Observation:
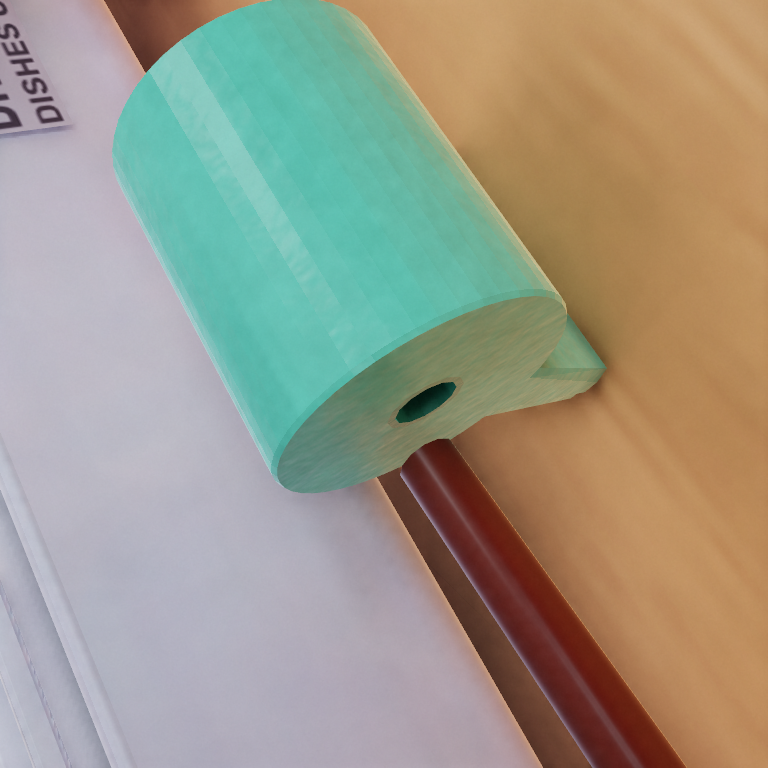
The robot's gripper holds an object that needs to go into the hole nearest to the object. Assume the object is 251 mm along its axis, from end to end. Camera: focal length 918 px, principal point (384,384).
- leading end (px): (426,459)
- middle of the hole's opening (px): (425,402)
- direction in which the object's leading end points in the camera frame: [-0.49, -0.70, 0.52]
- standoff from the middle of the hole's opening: 5 mm
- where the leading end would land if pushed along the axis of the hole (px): (404,421)
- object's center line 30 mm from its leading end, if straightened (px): (586,724)
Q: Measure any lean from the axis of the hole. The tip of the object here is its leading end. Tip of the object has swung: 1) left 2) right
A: 1
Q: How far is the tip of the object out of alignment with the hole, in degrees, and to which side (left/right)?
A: 3 degrees, left
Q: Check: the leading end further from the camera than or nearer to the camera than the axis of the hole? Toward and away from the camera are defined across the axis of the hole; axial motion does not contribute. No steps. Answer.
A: further
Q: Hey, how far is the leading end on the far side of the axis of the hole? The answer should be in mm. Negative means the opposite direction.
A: 2
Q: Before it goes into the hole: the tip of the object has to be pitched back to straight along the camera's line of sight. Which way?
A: Toward the lens
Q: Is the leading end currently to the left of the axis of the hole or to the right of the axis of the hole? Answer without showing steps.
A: left
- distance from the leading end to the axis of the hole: 3 mm
